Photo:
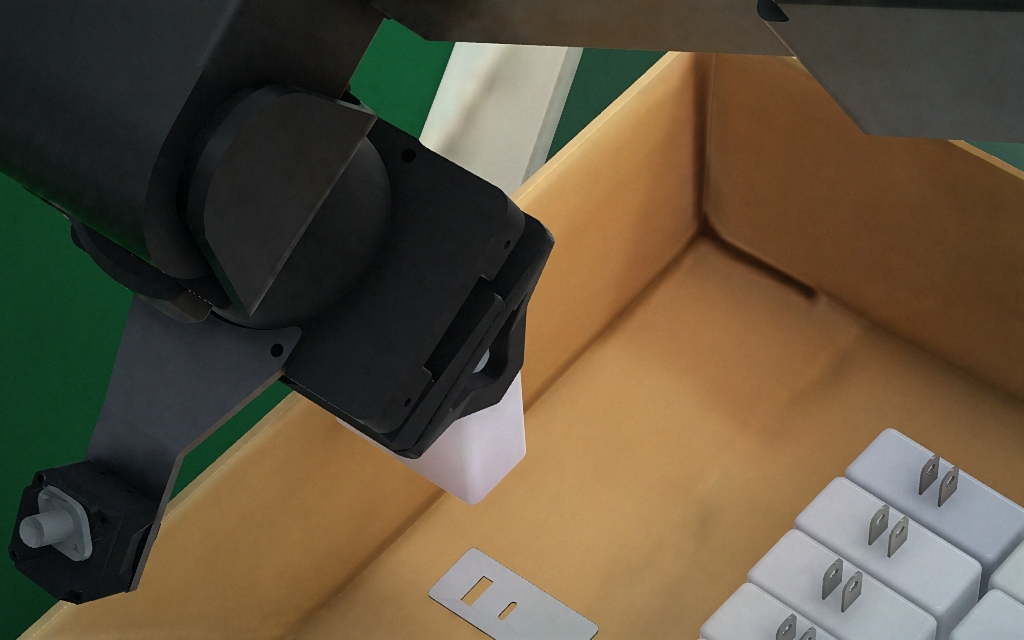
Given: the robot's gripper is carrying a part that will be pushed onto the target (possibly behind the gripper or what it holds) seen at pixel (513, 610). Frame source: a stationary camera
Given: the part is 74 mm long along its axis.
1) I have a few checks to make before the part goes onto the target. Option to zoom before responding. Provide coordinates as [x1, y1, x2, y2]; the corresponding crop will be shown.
[160, 120, 680, 640]
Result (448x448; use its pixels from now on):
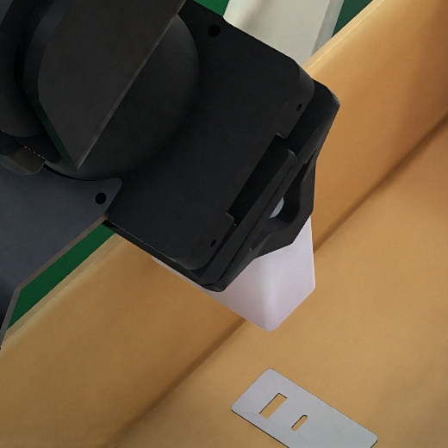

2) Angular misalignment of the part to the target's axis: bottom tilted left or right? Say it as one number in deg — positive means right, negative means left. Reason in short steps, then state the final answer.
Bottom at (232, 271)
10 mm back along its center line: (230, 252)
If it were straight, that would be at (230, 252)
The difference has a component of 0.1 px left
At about 3.02 px/mm, that's 0.1 / 3.02 = 0.0 mm
Its upper end leans asin(0.0 / 10) = 0° that way
Answer: 0

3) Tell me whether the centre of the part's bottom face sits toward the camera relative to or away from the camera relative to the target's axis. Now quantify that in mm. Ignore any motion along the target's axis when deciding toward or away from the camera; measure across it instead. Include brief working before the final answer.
Bottom at (232, 271), target at (304, 422)
Gap along the axis ≈ 77.3 mm
Pushed straight on, it lands at (247, 403)
Its miss has a component of 24.3 px away from the camera
Scale that way ≈ 2.31 px/mm
Offset = 24.3 / 2.31 = 10.5 mm
Answer: Away, 10.5 mm
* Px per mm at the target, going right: 2.8
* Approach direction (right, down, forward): [0.05, 0.65, 0.76]
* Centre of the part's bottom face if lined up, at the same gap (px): (293, 290)
